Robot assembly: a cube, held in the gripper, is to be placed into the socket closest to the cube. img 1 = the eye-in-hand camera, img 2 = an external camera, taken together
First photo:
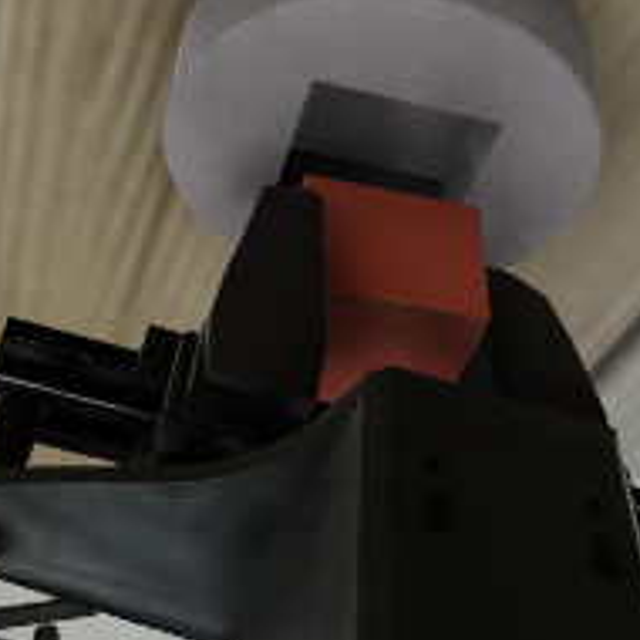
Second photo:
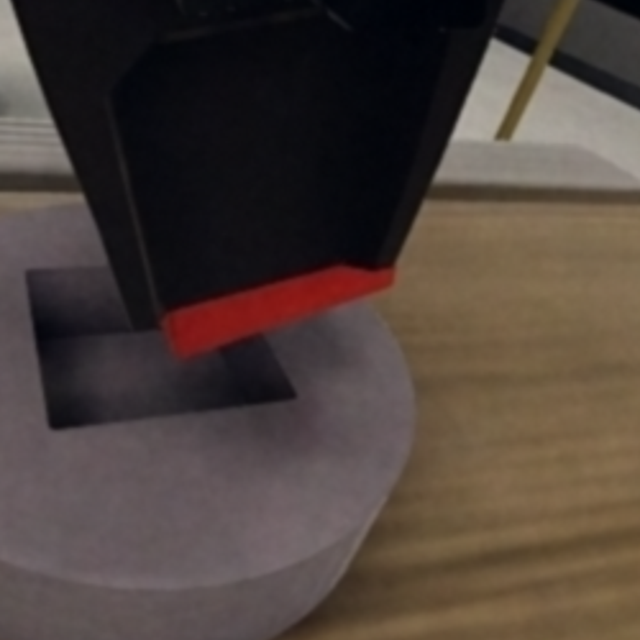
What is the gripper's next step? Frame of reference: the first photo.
Swing the cube's rear end 15° away from the camera, pivoting on its leading end. Roll it 4° clockwise, as seen from its rear end. Shift the cube 12.4 mm towards the camera. Then slide it straight in.
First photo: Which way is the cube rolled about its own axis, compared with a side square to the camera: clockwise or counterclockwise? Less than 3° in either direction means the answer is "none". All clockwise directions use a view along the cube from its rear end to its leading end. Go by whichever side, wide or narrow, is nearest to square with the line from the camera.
Clockwise
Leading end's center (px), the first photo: (374, 257)
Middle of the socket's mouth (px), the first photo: (382, 164)
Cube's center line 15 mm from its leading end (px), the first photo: (372, 315)
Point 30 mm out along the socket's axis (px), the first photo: (374, 314)
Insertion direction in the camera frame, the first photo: [0.04, -0.75, 0.66]
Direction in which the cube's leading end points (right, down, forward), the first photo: [0.02, -0.56, 0.83]
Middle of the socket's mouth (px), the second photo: (151, 329)
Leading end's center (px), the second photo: (241, 254)
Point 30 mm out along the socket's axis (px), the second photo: (179, 110)
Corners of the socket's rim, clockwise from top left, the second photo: (24, 269), (220, 260), (299, 399), (49, 431)
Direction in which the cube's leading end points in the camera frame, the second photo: [0.08, 0.69, 0.72]
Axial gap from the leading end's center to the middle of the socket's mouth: 9.9 mm
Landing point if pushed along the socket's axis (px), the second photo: (228, 311)
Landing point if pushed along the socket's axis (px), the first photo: (377, 212)
